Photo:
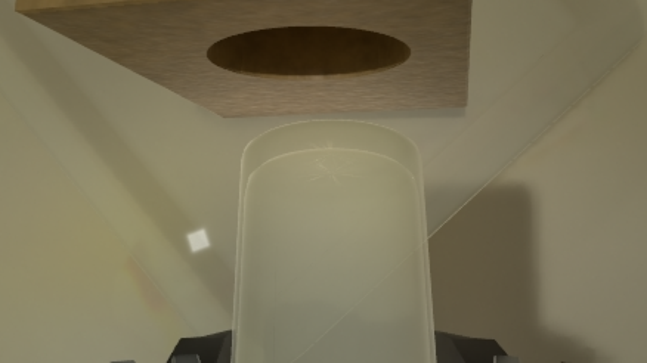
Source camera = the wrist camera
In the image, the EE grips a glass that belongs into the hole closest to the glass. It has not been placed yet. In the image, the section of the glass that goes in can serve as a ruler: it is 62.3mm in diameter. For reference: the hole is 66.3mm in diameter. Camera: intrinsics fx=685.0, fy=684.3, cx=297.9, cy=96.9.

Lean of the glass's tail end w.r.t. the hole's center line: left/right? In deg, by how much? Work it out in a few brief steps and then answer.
Leading end at (330, 151)
50 mm back along its center line: (332, 297)
If it were straight, that would be at (332, 299)
The difference has a component of 1.1 px left
At about 3.06 px/mm, that's 1.1 / 3.06 = 0.4 mm
Its tail end leans asin(0.4 / 50) = 0° that way
So: 0°

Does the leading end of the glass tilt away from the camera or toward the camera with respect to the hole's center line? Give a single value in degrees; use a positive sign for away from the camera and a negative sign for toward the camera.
+14

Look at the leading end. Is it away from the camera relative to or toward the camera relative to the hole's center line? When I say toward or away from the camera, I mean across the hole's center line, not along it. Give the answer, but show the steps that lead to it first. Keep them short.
Leading end at (330, 151), hole at (308, 57)
Gap along the axis ≈ 28.2 mm
Pushed straight in, it lands at (329, 73)
Its miss has a component of 16.5 px away from the camera
Scale that way ≈ 0.73 px/mm
Offset = 16.5 / 0.73 = 22.6 mm
So: away
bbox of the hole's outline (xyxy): [206, 26, 411, 80]
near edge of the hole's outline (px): (306, 26)
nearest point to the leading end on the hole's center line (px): (309, 142)
